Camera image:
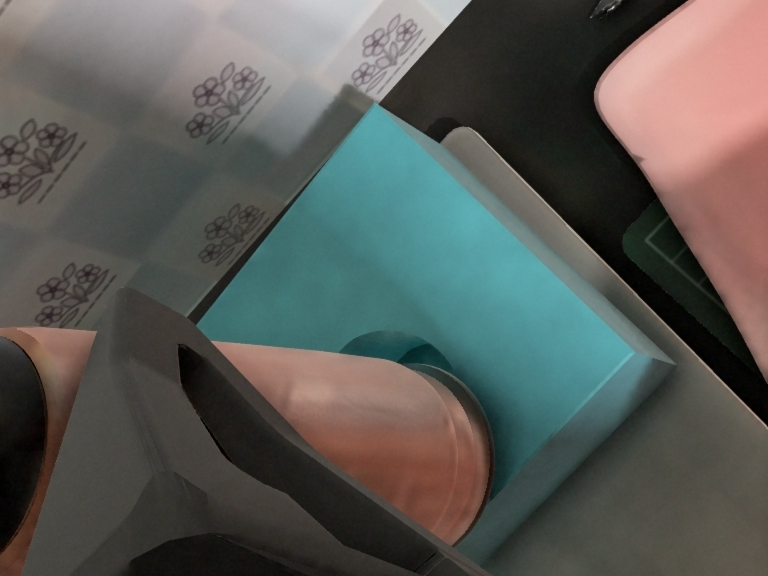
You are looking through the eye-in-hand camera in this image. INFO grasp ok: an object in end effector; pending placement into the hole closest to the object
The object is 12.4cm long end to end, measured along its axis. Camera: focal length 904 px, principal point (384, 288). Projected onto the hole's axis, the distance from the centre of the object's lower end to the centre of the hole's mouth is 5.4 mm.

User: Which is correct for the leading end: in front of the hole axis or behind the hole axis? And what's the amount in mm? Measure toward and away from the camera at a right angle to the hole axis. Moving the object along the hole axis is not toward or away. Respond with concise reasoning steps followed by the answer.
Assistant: Leading end at (410, 461), hole at (380, 425)
Gap along the axis ≈ 5.4 mm
Pushed straight in, it lands at (420, 461)
Its miss has a component of 39.5 px toward the viewer
Scale that way ≈ 3.5 px/mm
Offset = 39.5 / 3.5 = 11.3 mm
Answer: In front, 11.3 mm
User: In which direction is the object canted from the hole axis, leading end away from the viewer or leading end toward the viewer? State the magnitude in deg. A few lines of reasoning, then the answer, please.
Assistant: If it were straight, the object would be seen about 28° from end-on
It's seen about 31° from end-on
Its tail end leans 31 - 28 = 3° away from the viewer, so its leading end points toward the viewer
Answer: Toward, 3 degrees
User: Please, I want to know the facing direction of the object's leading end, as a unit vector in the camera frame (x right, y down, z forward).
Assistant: [0.54, 0.17, 0.82]
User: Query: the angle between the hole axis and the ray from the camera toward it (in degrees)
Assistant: 30 degrees
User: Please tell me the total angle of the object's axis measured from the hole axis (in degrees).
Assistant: 4 degrees
